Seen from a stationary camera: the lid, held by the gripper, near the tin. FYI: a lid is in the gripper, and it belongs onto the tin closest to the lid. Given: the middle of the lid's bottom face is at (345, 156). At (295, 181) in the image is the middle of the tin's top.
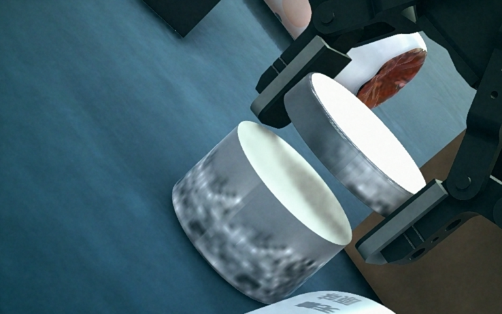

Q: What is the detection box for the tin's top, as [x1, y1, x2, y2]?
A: [238, 120, 351, 245]

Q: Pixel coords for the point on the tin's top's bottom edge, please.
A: (350, 242)

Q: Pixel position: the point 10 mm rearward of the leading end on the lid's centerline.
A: (365, 137)

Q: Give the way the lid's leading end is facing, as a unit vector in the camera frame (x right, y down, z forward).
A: [-0.69, 0.66, 0.29]

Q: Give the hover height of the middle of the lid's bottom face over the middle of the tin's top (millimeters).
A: 19.3

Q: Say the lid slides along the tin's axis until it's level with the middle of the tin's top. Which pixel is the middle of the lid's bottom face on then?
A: (306, 191)

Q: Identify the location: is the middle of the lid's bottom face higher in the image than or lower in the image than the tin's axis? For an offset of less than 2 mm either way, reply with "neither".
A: Lower

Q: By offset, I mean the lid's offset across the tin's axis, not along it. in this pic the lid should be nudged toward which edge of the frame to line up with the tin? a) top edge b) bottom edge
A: a

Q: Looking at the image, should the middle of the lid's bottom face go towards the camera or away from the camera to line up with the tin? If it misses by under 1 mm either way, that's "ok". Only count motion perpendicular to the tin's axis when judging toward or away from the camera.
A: Towards

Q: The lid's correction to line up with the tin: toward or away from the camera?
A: Toward

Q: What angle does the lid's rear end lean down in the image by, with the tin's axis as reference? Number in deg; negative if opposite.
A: -1
